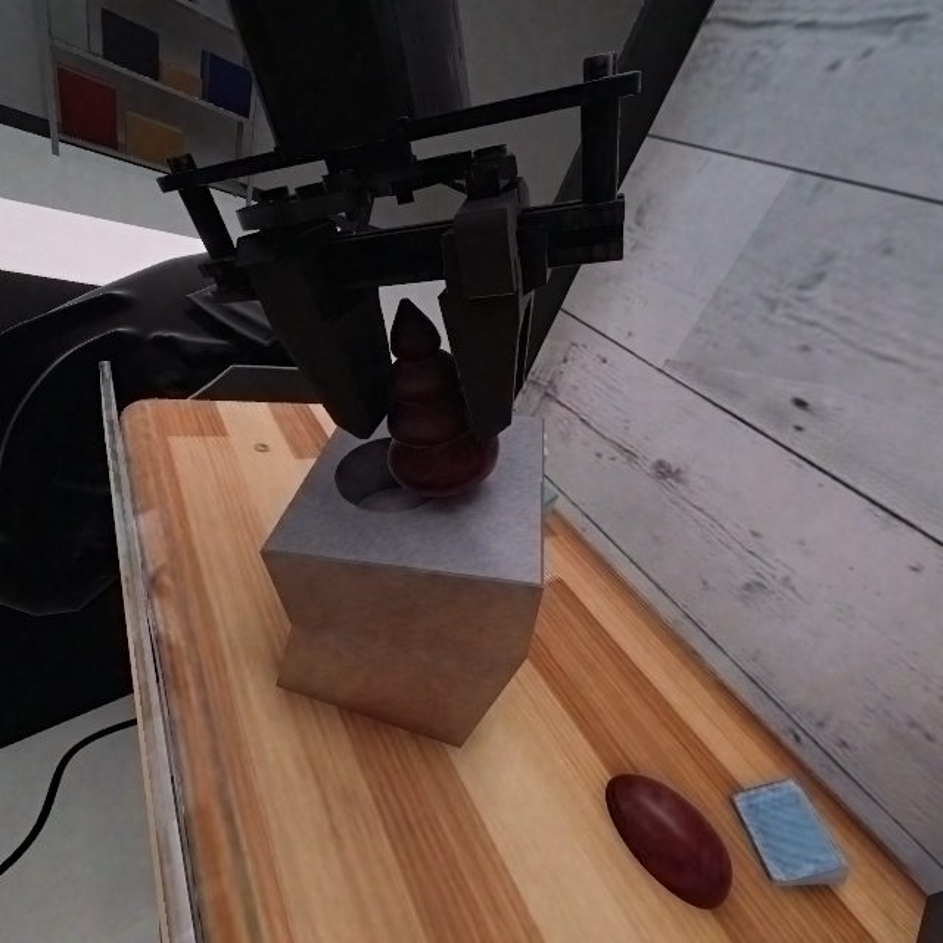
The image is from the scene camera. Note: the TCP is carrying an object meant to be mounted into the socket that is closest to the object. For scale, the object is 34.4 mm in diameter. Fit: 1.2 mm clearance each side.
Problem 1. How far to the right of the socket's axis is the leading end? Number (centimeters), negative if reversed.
1.7

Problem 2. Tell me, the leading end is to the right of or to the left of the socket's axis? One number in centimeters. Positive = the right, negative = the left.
1.7
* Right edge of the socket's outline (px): x=451, y=468

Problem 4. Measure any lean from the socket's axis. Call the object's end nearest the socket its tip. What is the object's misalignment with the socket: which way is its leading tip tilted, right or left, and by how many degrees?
Right, 12 degrees

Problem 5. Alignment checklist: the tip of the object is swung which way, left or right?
right

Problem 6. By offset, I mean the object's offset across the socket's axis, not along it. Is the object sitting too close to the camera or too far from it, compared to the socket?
Too close

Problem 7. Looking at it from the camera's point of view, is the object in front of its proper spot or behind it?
front
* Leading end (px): x=448, y=468
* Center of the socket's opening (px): x=393, y=470
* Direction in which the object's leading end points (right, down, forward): [0.18, 0.79, 0.58]
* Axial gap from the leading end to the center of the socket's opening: 0.3 cm
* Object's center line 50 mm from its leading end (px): x=406, y=308

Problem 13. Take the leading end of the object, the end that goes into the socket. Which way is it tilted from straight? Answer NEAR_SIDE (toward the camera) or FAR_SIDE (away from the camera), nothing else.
NEAR_SIDE

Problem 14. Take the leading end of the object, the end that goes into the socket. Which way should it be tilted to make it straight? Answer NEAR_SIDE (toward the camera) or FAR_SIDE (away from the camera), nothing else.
FAR_SIDE
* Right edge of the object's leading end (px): x=495, y=458
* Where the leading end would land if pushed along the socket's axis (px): x=448, y=476
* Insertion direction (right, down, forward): [-0.04, 0.76, 0.65]
